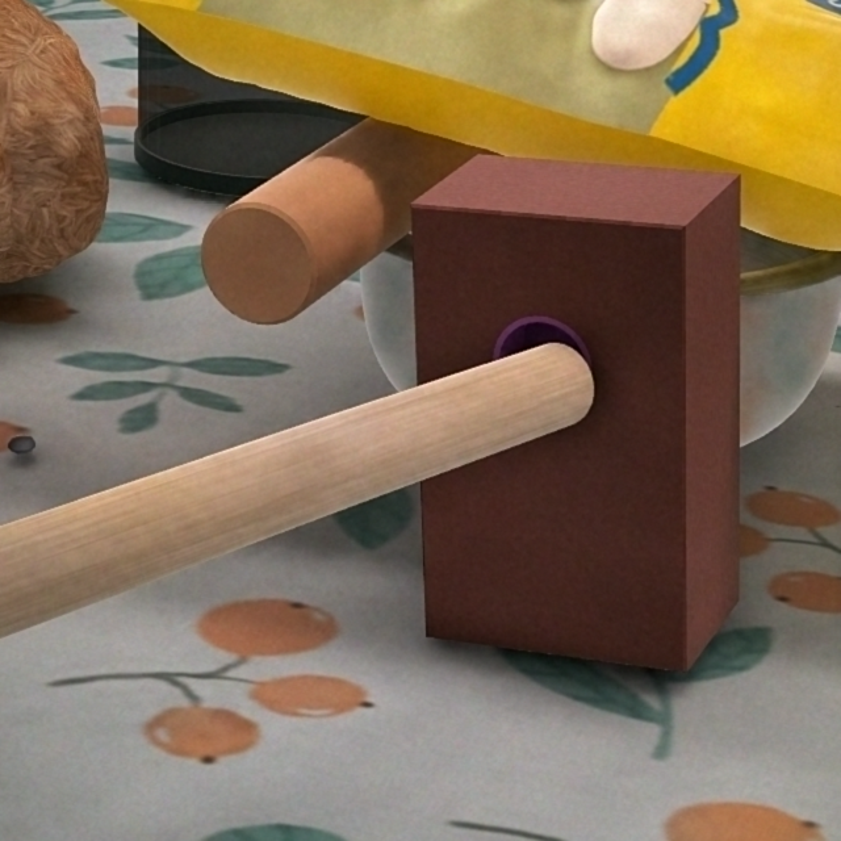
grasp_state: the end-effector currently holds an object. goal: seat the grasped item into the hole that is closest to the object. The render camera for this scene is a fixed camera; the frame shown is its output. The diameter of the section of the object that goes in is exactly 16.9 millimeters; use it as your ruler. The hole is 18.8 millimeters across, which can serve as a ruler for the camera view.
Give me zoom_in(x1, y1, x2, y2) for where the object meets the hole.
zoom_in(330, 220, 680, 570)
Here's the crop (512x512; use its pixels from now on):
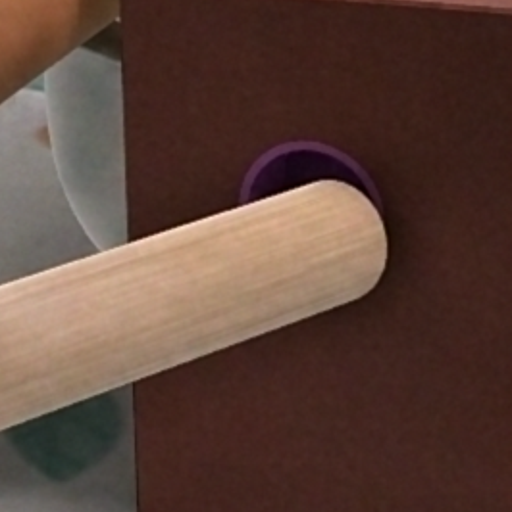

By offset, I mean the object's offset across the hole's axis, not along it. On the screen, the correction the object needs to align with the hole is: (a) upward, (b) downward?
(a) upward

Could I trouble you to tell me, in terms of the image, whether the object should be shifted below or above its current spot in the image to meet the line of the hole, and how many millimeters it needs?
Above, 2 mm
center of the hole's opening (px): [311, 214]
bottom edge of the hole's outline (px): [310, 278]
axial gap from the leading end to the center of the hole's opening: 0.004 m

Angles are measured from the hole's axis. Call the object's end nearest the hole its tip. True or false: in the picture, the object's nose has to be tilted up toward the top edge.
True
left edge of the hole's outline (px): [247, 205]

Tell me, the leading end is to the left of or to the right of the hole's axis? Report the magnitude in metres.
right, 0.005 m
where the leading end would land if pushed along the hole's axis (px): [348, 230]

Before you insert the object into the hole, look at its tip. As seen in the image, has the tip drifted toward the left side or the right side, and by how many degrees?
The right side, 14 degrees
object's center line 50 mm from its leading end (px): [125, 314]
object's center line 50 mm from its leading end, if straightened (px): [208, 366]
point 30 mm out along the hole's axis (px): [235, 286]
